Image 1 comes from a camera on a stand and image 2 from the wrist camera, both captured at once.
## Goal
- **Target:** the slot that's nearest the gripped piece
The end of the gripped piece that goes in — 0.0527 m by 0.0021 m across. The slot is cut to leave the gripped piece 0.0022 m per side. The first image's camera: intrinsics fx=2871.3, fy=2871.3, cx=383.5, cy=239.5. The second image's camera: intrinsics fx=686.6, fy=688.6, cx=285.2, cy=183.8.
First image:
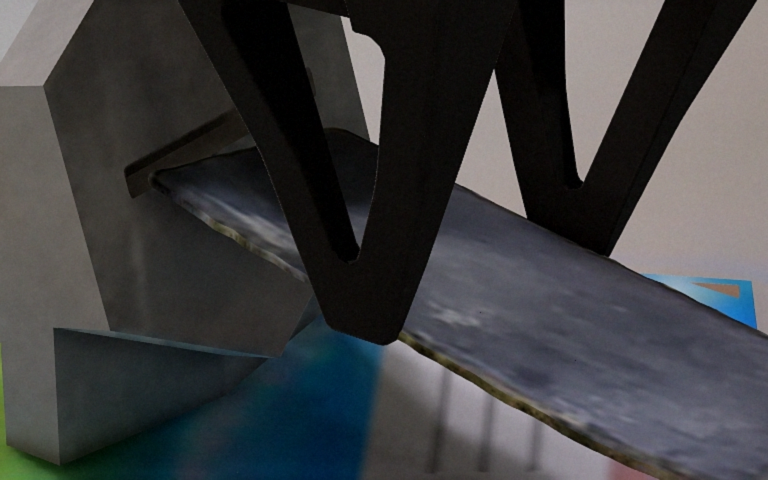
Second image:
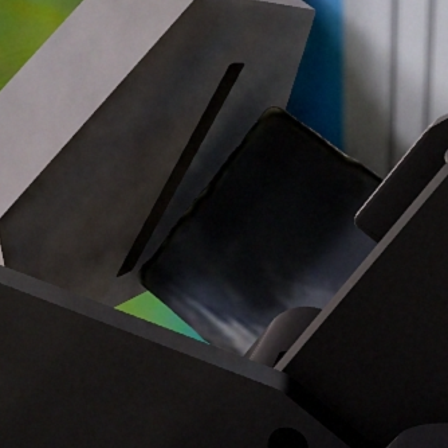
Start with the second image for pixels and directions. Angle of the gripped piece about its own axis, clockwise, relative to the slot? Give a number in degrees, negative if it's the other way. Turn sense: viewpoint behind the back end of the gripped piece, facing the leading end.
9

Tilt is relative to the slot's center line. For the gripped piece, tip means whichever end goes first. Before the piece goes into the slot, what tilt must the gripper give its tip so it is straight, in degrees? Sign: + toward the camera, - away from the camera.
-21°

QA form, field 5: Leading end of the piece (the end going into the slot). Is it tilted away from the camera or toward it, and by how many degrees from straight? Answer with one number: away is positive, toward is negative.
-21°

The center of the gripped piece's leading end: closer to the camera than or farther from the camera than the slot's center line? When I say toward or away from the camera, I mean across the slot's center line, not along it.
Farther

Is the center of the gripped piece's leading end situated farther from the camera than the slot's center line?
Yes
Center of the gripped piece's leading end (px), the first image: (239, 151)
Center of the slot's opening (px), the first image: (223, 130)
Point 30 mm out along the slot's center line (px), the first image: (342, 129)
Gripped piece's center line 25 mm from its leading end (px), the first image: (332, 200)
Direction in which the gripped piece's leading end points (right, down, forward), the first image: [-0.72, -0.38, 0.57]
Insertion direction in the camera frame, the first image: [-0.77, -0.02, 0.63]
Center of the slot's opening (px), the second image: (176, 176)
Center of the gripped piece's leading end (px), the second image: (197, 192)
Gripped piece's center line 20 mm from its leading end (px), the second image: (270, 246)
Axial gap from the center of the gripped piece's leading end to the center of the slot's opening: 0.4 cm
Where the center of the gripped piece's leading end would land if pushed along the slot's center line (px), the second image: (182, 180)
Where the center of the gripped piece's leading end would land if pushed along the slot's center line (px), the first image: (222, 151)

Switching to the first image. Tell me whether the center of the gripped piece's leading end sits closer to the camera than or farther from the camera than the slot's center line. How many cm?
0.0 cm

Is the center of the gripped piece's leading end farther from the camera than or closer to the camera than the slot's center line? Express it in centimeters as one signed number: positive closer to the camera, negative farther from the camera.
0.0
